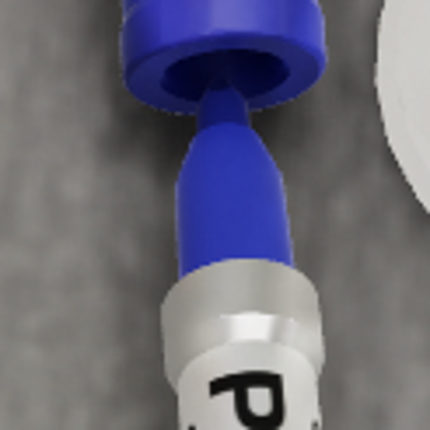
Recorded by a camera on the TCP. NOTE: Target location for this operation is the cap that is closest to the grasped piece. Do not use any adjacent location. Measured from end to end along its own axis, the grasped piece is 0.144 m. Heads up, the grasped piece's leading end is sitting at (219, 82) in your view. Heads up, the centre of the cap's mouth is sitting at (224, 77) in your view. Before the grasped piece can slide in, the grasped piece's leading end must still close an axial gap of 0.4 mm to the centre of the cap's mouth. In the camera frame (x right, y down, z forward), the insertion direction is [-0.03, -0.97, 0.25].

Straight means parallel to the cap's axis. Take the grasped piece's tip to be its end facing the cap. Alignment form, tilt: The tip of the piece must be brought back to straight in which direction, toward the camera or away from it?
The tip must be brought back 19.9° toward the camera.
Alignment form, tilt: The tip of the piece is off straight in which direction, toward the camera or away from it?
The tip is off straight by 19.9° away from the camera.
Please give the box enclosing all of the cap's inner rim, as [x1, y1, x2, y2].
[163, 51, 285, 101]
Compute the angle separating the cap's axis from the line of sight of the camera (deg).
66.2°
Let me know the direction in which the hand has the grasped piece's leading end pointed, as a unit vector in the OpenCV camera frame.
[0.01, -0.83, 0.56]
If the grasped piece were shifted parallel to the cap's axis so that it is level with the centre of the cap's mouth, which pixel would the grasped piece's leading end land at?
(219, 76)
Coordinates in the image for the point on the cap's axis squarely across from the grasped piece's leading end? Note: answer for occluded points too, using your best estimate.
(224, 82)
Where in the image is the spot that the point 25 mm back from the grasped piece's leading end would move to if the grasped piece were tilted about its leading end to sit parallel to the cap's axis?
(239, 386)
